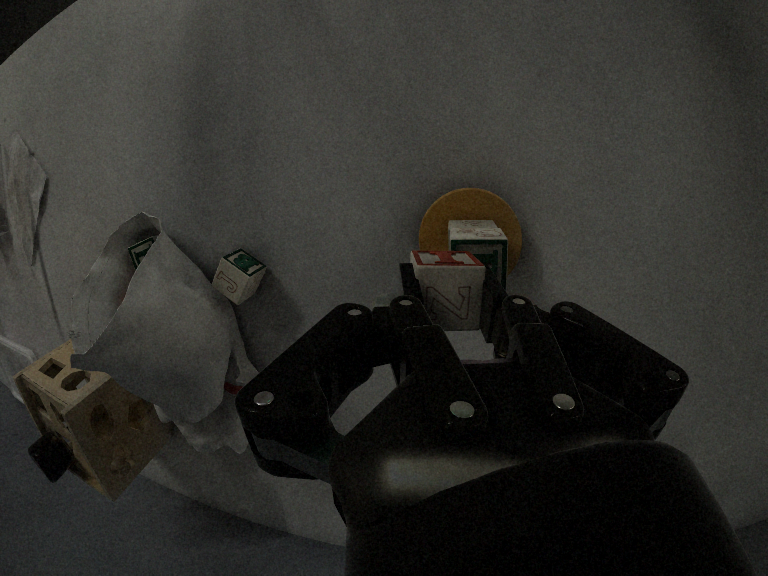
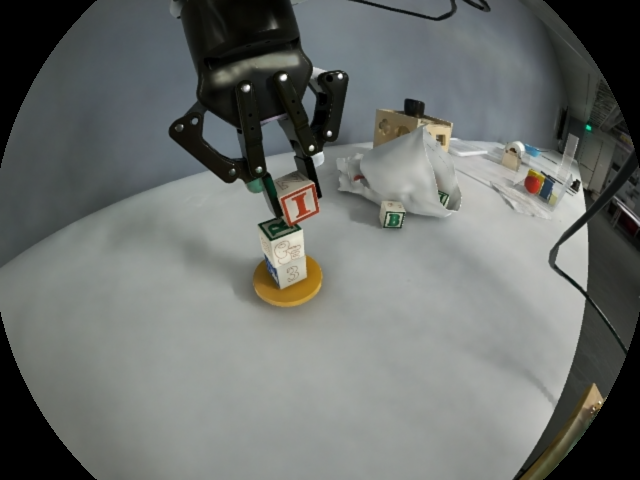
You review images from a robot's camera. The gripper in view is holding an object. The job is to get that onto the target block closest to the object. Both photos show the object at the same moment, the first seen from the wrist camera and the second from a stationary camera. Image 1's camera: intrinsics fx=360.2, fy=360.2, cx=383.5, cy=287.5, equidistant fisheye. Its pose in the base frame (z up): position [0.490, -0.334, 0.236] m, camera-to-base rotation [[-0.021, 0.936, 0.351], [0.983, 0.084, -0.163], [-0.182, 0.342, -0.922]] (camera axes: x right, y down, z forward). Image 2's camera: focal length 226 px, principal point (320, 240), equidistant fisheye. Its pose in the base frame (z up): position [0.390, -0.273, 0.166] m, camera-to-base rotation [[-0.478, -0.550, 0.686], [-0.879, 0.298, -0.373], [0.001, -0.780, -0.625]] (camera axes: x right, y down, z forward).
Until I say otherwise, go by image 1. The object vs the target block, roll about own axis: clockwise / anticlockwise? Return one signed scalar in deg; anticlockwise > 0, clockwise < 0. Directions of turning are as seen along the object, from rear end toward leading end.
-4

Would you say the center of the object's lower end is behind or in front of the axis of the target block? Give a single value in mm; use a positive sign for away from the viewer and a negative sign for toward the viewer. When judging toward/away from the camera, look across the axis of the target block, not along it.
4

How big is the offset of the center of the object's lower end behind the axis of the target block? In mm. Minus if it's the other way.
4

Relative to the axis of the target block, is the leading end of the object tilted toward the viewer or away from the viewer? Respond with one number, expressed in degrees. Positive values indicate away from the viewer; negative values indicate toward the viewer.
1

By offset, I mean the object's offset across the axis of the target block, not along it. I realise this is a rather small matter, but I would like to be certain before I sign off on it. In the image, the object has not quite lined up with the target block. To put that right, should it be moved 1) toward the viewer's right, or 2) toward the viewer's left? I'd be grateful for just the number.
1

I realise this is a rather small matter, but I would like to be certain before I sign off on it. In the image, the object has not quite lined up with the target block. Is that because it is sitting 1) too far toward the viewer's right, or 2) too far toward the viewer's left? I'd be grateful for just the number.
2

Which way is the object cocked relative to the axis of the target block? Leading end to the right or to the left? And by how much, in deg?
Left, 11 deg

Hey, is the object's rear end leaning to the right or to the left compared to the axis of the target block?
Right
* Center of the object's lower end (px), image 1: (439, 279)
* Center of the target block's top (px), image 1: (479, 267)
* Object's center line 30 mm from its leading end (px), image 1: (449, 299)
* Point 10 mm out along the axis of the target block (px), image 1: (480, 273)
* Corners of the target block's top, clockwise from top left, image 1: (449, 238), (508, 238), (506, 294), (450, 294)
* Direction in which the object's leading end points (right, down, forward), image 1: [-0.01, -0.31, 0.95]
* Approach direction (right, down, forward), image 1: [0.18, -0.34, 0.92]
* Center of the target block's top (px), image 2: (279, 226)
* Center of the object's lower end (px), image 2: (297, 211)
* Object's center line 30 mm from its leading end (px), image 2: (289, 182)
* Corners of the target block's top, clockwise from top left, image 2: (256, 223), (287, 213), (303, 229), (270, 242)
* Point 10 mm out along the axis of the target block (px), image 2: (277, 216)
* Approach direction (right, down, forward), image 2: [0.00, 0.78, 0.63]
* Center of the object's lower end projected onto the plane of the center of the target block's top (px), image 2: (297, 216)
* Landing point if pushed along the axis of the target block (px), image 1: (439, 276)

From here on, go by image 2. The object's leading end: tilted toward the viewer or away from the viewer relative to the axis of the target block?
Away

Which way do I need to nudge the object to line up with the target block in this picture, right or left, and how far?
Left, 17 mm

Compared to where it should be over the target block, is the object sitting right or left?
right

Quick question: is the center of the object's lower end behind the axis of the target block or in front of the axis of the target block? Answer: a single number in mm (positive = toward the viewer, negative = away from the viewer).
-13

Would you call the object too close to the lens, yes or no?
No
